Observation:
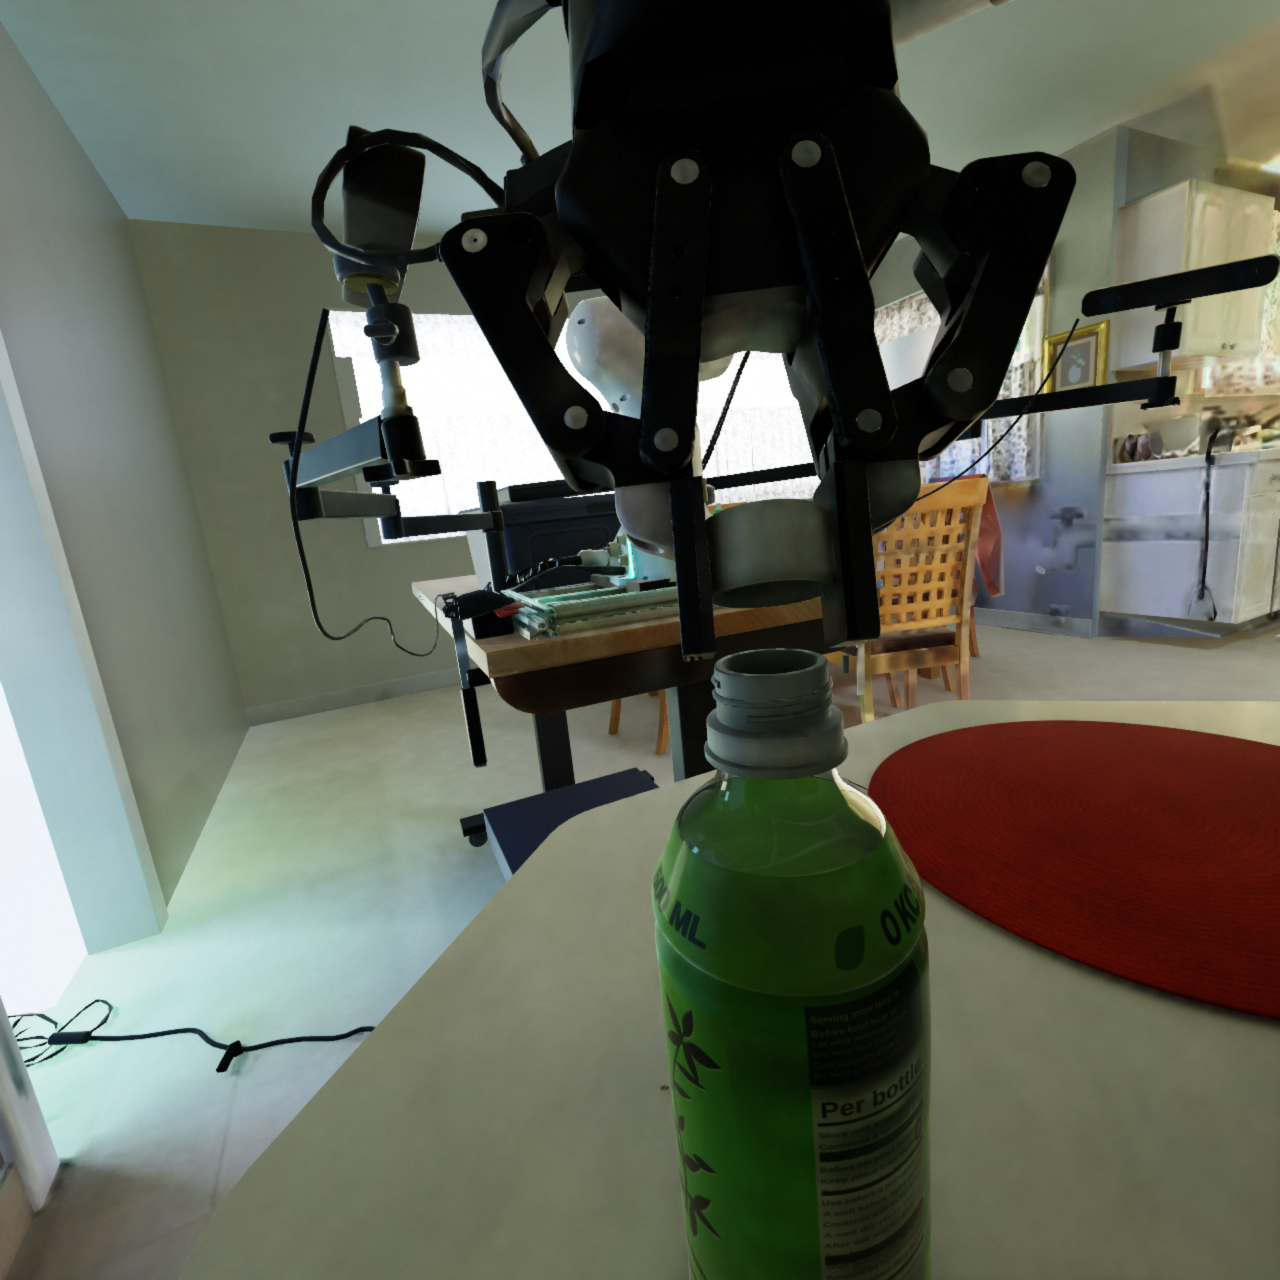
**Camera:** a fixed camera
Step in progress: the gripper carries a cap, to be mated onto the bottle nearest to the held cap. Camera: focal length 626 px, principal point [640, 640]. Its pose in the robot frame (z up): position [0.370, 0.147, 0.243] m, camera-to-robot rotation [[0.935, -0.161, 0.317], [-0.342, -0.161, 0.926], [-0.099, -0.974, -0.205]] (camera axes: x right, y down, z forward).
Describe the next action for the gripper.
Tilt the cap's back end 2.4 deg right and 20.9 deg toward the camera, pivoting on its lower end. Move the cap 0.9 mm left. Then guide it straight on.
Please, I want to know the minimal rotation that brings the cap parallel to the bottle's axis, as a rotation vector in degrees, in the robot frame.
[19, -9, 0]
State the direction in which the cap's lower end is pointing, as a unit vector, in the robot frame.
[-0.15, -0.33, -0.93]
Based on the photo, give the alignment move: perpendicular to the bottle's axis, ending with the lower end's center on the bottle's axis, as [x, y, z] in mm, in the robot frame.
[-1.0, 0.2, 0.0]
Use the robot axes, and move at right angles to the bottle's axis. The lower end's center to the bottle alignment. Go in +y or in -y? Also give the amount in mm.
+y, 0.2 mm
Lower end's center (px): [770, 595]
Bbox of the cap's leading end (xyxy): [703, 577, 840, 609]
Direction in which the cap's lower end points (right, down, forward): [0.07, 0.99, -0.16]
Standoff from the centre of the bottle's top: 15.0 mm
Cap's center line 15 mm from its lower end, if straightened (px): [766, 527]
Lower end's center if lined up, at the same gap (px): [765, 595]
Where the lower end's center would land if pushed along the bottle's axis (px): [773, 660]
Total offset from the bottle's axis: 1.0 mm
